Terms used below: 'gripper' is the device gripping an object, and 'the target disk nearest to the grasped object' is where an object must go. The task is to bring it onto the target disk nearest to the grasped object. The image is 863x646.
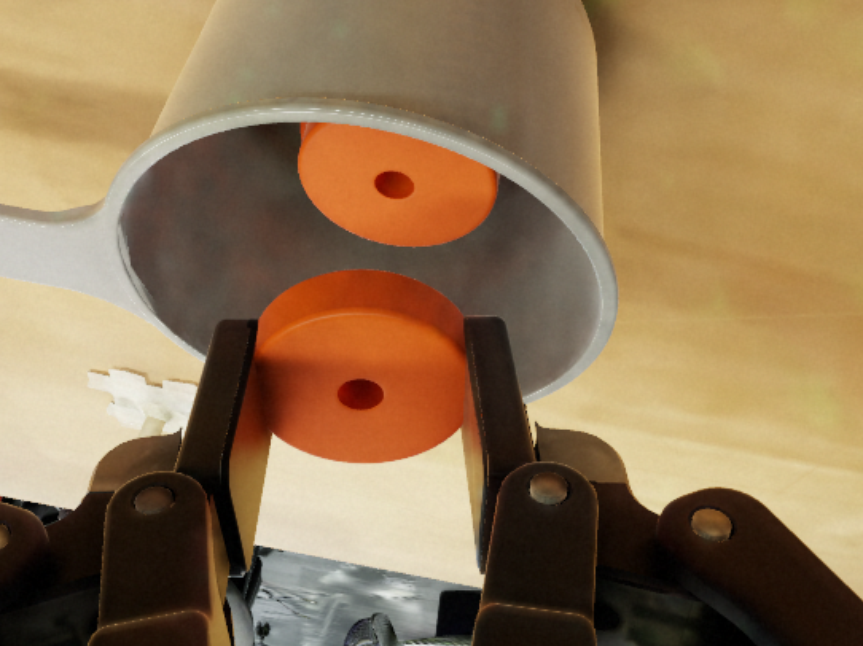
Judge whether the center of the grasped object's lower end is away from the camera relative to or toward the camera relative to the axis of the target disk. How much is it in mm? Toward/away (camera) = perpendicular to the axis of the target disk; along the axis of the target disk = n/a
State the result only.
away, 3 mm
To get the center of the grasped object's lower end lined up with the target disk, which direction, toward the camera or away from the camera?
toward
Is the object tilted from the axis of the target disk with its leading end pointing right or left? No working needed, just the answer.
left
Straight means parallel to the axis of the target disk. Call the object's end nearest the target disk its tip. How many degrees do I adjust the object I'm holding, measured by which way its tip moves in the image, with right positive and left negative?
7°
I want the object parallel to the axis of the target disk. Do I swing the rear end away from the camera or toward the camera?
away
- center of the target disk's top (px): (396, 185)
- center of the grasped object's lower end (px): (363, 351)
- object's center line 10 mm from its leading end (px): (362, 396)
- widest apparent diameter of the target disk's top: 204 px
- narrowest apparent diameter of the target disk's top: 137 px
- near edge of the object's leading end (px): (376, 267)
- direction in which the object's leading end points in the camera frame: [-0.02, -0.75, 0.66]
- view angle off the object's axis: 45°
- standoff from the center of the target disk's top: 35 mm
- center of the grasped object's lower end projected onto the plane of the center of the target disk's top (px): (394, 194)
